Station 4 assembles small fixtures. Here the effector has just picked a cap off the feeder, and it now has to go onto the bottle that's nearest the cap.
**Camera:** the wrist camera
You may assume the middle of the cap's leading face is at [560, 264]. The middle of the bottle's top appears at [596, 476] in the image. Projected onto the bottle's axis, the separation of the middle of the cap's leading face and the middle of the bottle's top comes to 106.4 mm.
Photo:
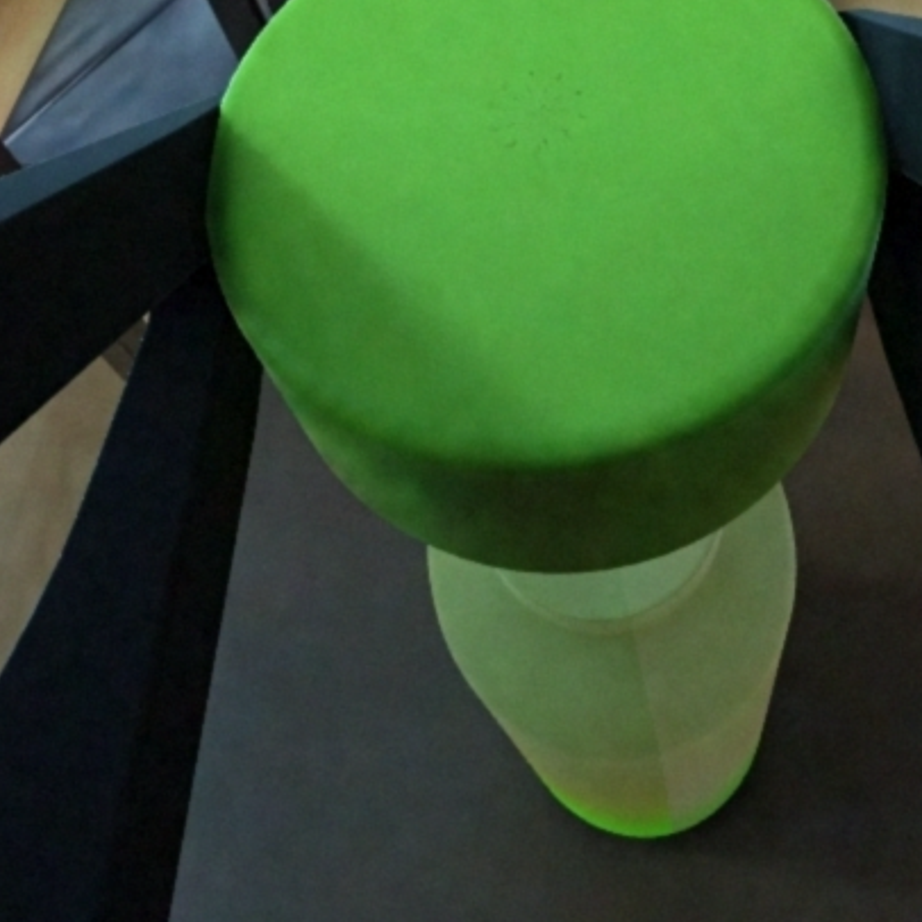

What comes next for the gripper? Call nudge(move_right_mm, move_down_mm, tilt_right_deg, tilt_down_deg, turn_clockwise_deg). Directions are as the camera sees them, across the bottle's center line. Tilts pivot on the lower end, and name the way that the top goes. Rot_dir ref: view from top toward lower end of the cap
nudge(-3.1, -13.9, 0, 3, 0)
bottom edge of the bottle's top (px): [601, 622]
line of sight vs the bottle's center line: 16.5°
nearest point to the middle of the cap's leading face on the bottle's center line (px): [524, 126]
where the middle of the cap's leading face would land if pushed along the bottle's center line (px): [620, 570]
